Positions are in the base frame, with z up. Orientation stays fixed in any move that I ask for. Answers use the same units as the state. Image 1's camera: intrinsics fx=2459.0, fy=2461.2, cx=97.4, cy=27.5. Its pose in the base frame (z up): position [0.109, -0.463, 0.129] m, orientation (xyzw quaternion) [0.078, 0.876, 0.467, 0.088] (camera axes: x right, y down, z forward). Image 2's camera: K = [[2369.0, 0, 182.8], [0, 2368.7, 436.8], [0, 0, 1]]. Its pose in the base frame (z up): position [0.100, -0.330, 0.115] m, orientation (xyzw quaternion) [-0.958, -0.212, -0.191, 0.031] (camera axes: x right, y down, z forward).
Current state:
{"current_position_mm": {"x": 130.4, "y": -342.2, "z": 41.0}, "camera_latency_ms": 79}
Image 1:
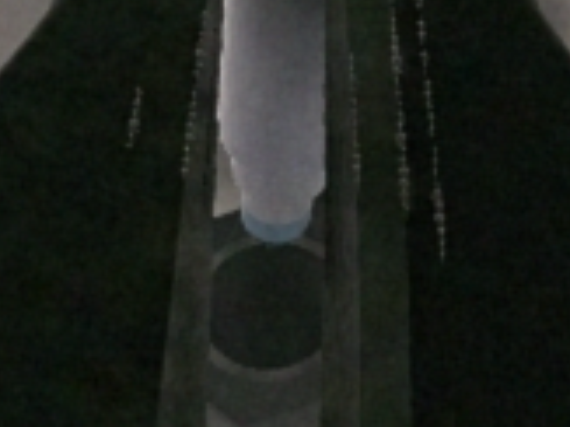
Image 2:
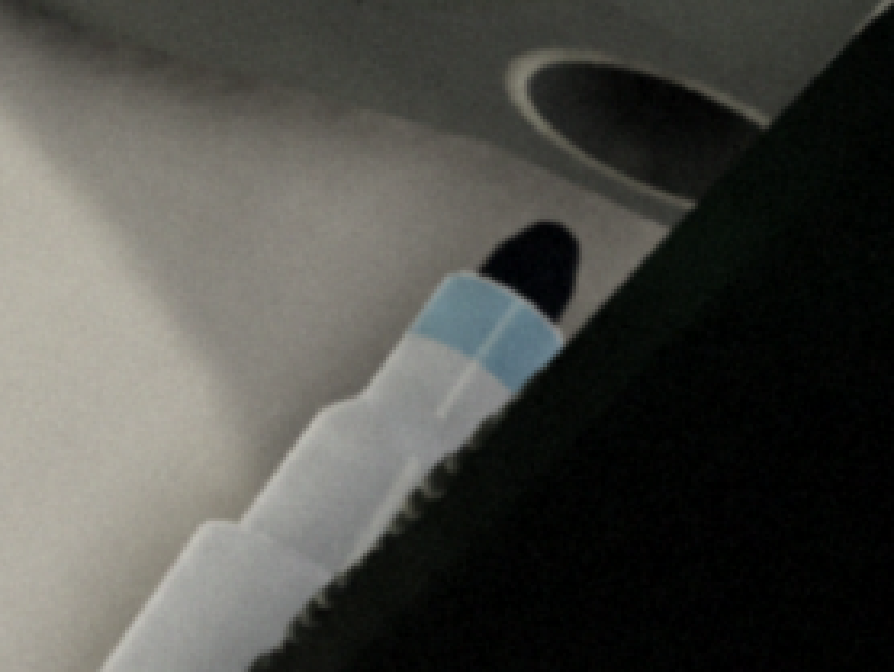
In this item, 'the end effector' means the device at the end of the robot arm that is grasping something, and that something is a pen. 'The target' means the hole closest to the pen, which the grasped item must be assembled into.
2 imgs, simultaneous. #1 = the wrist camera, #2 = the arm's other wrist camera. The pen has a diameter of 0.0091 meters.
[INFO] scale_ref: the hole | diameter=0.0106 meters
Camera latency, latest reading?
79 ms
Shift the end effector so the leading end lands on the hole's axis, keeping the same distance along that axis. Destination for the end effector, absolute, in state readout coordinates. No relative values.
{"x": 130.9, "y": -342.2, "z": 44.6}
